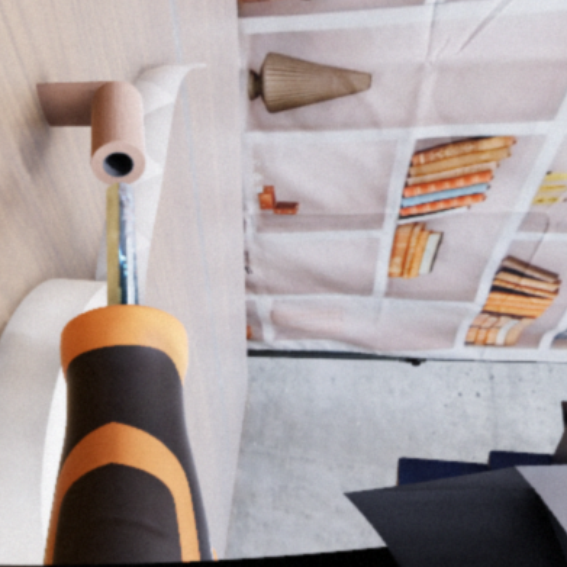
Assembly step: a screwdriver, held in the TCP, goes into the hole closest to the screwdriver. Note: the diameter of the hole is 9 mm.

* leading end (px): (120, 192)

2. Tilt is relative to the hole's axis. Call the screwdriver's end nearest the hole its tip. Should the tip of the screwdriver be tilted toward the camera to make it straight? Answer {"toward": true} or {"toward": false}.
{"toward": false}
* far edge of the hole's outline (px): (118, 176)
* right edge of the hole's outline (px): (133, 164)
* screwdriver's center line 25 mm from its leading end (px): (121, 259)
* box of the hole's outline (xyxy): [103, 152, 132, 176]
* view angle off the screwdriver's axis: 46.2°
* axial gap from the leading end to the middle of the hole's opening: 12 mm
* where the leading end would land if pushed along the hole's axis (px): (119, 166)

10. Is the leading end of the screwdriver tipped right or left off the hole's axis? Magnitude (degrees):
0.1° left

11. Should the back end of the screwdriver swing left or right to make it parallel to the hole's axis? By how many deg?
0.1° left
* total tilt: 4.2°
